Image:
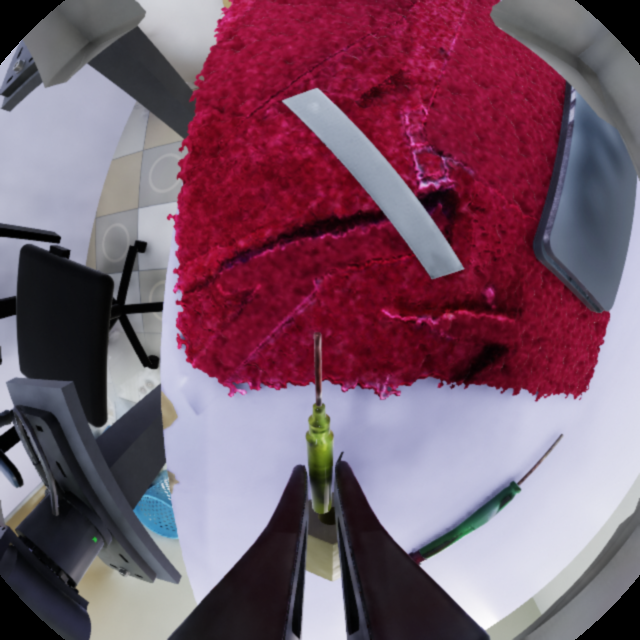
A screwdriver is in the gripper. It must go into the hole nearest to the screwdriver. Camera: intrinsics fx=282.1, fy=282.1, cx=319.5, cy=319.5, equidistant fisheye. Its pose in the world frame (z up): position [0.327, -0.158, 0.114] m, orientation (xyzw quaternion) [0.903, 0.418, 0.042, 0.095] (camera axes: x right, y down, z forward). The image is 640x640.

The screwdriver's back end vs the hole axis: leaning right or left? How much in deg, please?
0 degrees
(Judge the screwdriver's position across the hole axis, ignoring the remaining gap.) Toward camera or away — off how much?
4.5 mm toward the camera.
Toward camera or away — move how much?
4.5 mm away from the camera.
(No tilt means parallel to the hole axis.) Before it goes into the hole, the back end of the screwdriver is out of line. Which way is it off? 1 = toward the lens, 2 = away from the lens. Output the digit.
1
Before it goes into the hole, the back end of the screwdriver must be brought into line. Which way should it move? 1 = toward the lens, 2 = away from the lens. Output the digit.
2
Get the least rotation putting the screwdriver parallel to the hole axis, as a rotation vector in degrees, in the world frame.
[-7, -9, 0]
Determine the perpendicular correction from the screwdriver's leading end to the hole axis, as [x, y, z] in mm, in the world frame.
[2.5, 3.1, -4.5]
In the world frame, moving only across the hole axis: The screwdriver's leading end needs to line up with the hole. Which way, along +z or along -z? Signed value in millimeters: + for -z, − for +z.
4.5
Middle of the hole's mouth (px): (331, 515)
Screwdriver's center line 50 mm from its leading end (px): (319, 429)
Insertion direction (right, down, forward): [0.02, 0.98, 0.21]
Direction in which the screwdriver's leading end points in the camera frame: [0.02, 0.92, 0.40]
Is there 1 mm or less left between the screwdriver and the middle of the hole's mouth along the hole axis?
No
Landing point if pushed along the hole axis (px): (322, 523)
